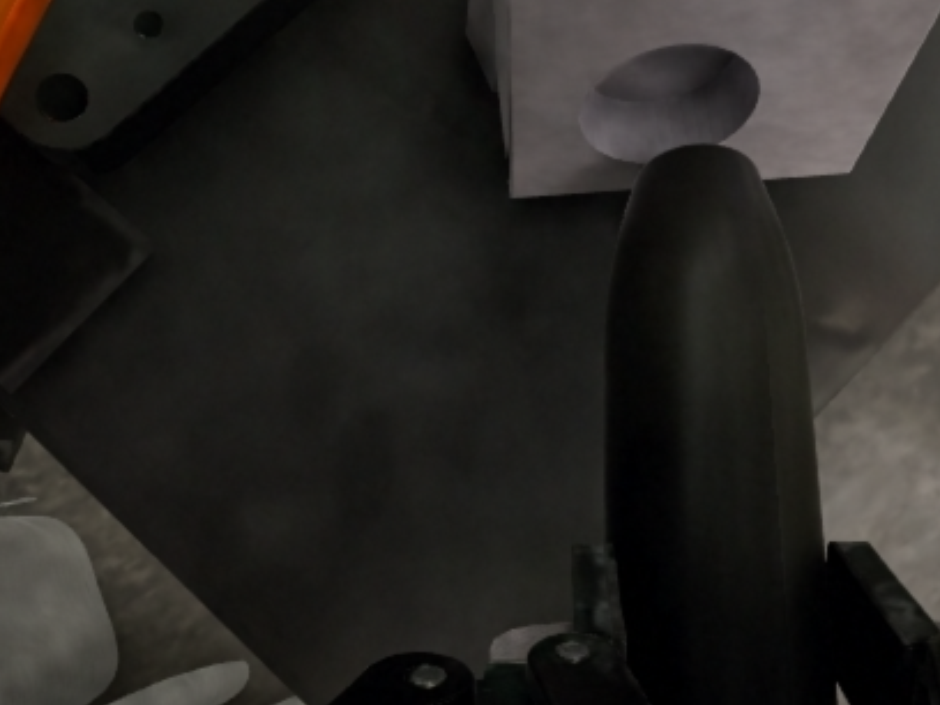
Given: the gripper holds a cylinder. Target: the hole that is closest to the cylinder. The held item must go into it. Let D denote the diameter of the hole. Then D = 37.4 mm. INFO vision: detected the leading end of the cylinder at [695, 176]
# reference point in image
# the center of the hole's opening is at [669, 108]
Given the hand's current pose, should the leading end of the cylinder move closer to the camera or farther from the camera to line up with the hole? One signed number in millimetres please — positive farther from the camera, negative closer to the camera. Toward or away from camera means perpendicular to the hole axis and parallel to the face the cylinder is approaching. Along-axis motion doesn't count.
-8

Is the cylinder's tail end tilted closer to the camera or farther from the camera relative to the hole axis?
Closer

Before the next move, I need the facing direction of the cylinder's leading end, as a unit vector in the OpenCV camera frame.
[0.00, -0.95, 0.31]

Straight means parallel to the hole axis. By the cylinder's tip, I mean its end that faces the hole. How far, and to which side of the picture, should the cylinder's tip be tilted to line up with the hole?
6° to the left

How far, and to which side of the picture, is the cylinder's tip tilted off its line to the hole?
6° to the right

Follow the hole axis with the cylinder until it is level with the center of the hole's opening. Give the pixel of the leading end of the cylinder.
[687, 127]

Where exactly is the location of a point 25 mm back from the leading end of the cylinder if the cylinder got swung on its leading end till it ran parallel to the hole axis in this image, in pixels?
[715, 285]

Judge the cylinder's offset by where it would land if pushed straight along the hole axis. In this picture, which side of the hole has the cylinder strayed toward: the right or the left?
It has strayed toward the right.

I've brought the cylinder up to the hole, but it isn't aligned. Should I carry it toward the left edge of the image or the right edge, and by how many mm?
The left edge, 3 mm

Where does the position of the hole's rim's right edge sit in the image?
[761, 87]

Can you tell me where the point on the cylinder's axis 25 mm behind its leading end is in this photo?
[700, 285]
